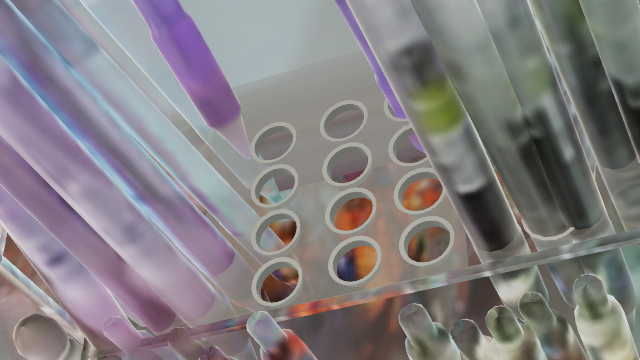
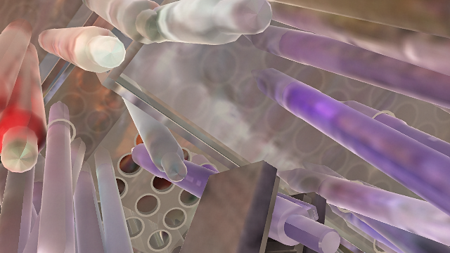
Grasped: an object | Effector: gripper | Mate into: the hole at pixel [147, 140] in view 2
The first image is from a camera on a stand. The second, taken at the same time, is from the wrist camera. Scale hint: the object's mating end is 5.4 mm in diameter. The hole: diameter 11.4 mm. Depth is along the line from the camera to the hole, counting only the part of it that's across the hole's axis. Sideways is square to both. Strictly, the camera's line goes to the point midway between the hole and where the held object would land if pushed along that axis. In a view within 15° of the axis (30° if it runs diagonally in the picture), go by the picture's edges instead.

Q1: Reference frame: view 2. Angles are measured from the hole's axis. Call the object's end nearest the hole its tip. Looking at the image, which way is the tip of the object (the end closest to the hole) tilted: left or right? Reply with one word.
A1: left

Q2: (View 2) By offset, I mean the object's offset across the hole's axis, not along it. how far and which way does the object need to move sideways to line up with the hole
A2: 8.5 mm right

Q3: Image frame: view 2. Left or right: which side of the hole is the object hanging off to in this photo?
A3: left

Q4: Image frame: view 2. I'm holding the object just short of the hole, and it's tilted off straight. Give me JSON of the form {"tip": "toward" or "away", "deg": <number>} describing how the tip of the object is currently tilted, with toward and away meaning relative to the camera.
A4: {"tip": "away", "deg": 8}
